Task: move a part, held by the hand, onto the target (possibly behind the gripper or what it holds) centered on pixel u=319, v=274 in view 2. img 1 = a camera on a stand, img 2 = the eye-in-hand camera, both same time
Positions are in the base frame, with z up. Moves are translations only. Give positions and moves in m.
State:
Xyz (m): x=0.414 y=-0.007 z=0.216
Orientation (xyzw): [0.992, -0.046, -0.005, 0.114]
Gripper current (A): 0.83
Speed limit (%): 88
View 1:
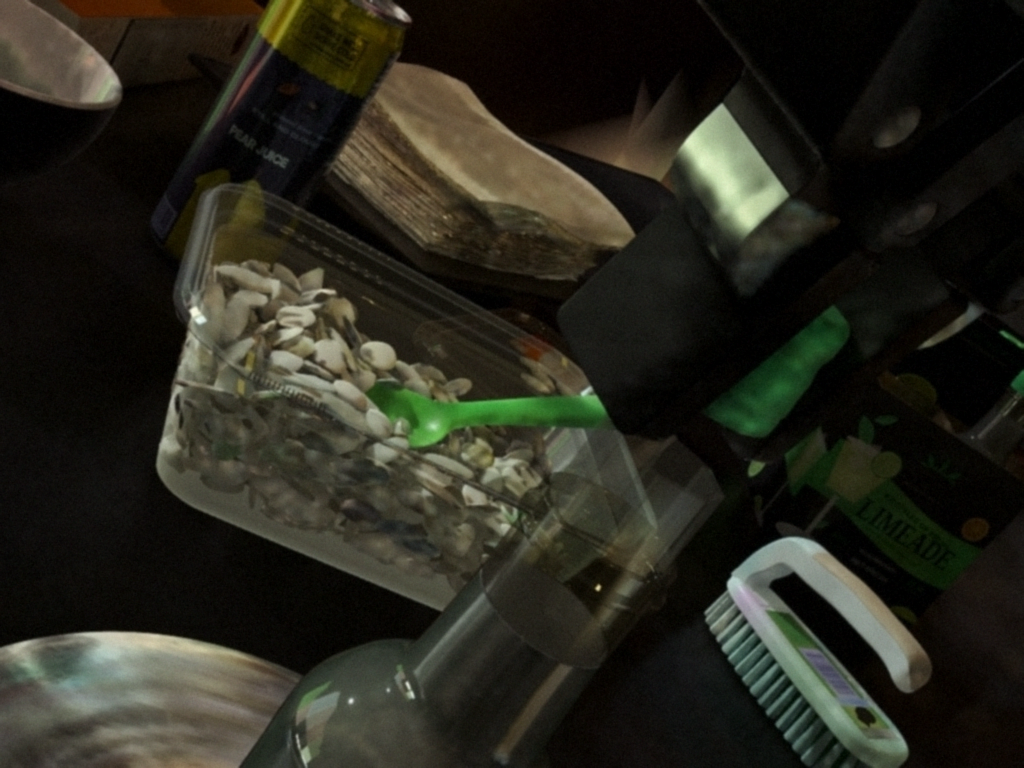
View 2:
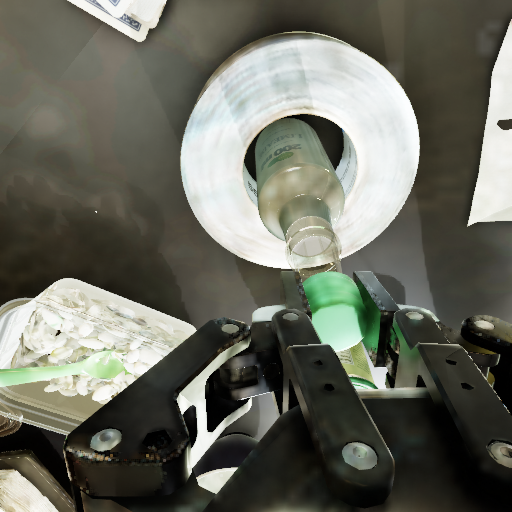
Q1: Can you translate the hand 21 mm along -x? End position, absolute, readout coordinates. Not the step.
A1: x=0.393 y=-0.007 z=0.216

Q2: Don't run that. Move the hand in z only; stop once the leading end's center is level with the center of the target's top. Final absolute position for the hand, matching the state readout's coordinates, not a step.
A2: x=0.414 y=-0.007 z=0.205
